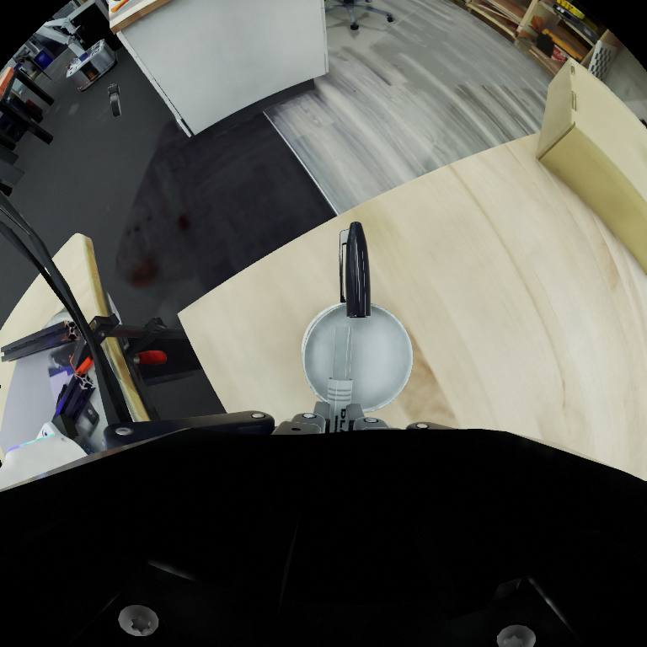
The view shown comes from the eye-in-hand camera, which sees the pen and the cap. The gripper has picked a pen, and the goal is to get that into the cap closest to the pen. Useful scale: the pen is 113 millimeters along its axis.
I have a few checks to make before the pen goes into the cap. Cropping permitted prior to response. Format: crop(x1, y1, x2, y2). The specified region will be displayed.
crop(310, 300, 410, 400)
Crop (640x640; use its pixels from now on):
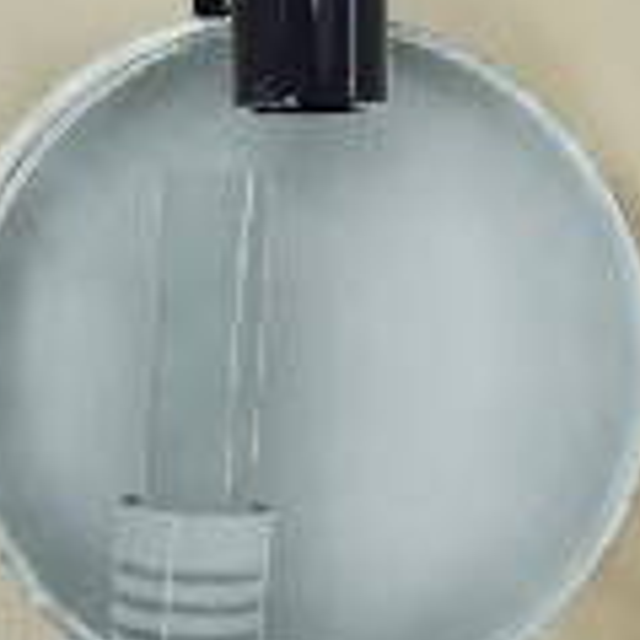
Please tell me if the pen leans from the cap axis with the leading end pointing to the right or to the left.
right
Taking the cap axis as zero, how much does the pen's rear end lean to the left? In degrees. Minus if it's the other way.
4.0
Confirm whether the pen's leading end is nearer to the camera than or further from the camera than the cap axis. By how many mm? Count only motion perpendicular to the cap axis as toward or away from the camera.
Can't tell exactly from this view: somewhere between 16 mm nearer and 8 mm further. A closer look or another angle would help.
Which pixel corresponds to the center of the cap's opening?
(311, 108)
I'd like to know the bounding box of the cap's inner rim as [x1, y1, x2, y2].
[247, 104, 375, 113]
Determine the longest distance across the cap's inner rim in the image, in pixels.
128
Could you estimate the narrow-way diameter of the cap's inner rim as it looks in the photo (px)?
9
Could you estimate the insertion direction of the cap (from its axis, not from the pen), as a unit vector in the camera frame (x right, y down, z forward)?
[-0.01, -1.00, 0.05]
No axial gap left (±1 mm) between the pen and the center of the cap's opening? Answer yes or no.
no
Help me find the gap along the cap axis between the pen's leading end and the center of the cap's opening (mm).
5
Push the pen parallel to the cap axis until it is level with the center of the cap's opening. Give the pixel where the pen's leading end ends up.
(215, 109)
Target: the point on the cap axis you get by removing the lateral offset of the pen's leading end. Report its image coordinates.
(312, 171)
